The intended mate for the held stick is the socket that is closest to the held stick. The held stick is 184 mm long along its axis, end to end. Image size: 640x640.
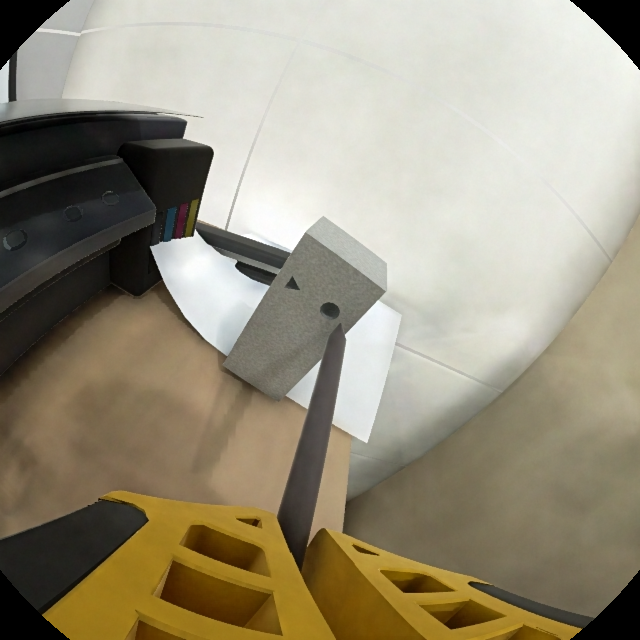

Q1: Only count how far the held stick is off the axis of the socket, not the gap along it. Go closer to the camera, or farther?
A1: Closer.
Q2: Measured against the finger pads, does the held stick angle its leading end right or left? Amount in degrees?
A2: right, 1°
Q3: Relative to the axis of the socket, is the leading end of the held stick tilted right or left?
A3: left
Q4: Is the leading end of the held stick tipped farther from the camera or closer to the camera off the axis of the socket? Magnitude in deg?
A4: farther, 3°
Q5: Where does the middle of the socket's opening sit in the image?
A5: (329, 311)
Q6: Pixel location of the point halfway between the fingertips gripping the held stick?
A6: (289, 532)
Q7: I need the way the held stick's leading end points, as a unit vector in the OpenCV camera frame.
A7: [0.17, -0.48, 0.86]
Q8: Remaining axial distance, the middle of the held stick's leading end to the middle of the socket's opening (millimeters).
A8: 6.1 mm
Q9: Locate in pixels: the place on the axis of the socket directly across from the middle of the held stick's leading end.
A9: (327, 317)
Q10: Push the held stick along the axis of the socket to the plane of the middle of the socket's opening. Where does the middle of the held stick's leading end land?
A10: (342, 317)
